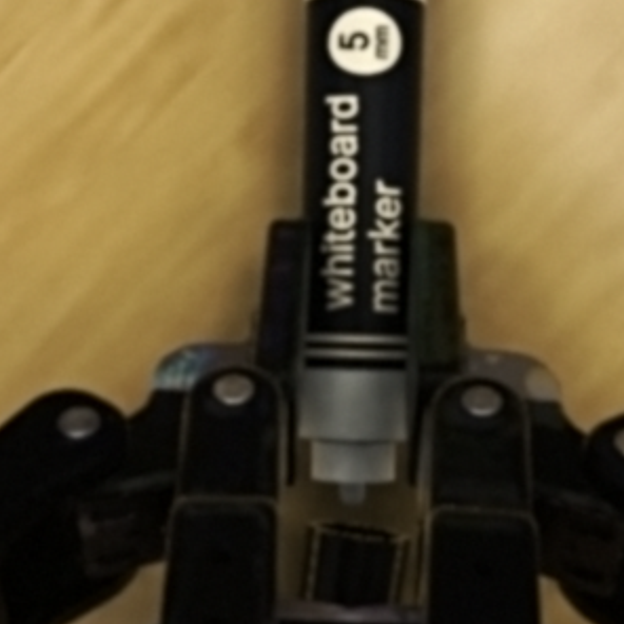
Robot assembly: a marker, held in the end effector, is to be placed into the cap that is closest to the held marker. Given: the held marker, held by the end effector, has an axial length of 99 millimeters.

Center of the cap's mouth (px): [358, 530]
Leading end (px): [352, 505]
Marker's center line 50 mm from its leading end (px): [360, 184]
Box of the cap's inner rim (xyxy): [316, 522, 400, 538]
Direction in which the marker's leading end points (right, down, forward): [-0.03, 1.00, 0.01]
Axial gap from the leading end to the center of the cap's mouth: 3.9 mm
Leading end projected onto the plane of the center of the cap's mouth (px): [348, 530]
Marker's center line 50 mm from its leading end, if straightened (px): [397, 187]
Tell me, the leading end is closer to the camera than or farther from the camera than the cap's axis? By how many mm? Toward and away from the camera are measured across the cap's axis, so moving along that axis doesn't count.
Can't tell exactly from this view: somewhere between 9.0 mm closer and 2.0 mm farther. A closer look or another angle would help.
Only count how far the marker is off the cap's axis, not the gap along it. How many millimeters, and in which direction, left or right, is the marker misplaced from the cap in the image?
1.6 mm, left
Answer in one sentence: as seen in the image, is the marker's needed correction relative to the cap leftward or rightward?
Its needed correction is rightward.
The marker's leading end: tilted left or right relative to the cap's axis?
Right
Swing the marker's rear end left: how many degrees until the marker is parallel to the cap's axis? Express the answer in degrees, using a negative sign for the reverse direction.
-7
